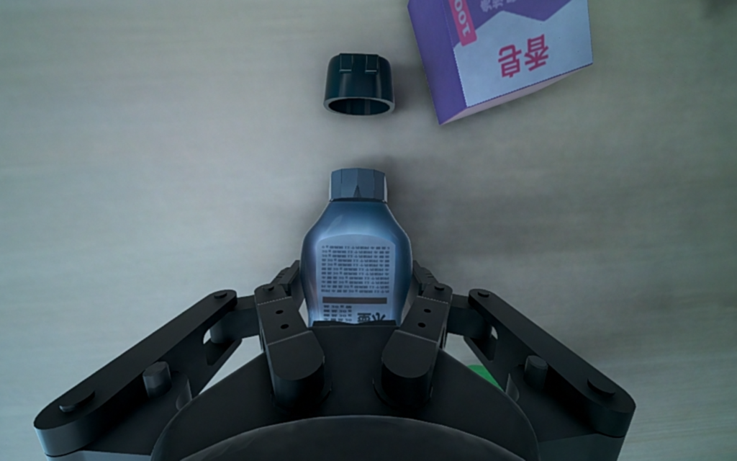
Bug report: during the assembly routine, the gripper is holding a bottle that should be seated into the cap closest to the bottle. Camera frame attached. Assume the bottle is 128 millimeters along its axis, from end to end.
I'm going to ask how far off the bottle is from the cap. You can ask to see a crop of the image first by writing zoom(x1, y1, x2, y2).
zoom(230, 30, 550, 350)
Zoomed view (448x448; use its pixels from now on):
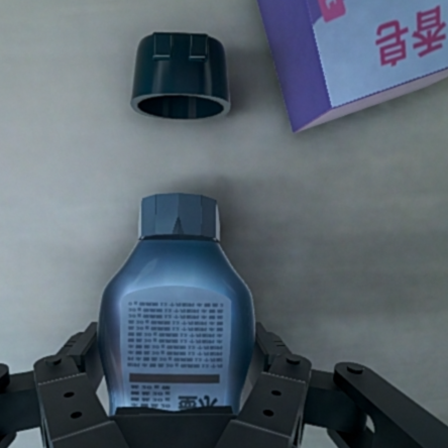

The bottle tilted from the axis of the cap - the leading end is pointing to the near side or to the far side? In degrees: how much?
15° to the far side

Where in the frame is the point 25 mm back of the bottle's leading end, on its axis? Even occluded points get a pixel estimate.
(178, 261)

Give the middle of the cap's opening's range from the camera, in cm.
14.6 cm

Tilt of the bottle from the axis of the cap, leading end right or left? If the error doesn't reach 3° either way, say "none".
none

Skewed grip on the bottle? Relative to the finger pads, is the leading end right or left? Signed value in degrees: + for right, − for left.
1

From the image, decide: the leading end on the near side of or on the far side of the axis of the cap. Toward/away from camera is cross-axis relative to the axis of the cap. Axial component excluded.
Far side

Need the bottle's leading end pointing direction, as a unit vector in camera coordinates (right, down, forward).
[0.02, -1.00, 0.02]

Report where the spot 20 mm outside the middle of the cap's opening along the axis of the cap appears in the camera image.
(180, 161)

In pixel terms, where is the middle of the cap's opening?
(180, 108)

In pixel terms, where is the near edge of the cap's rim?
(181, 94)

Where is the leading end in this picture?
(179, 204)

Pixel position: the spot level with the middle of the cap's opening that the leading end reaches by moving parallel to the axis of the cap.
(180, 110)

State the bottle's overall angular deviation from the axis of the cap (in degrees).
15
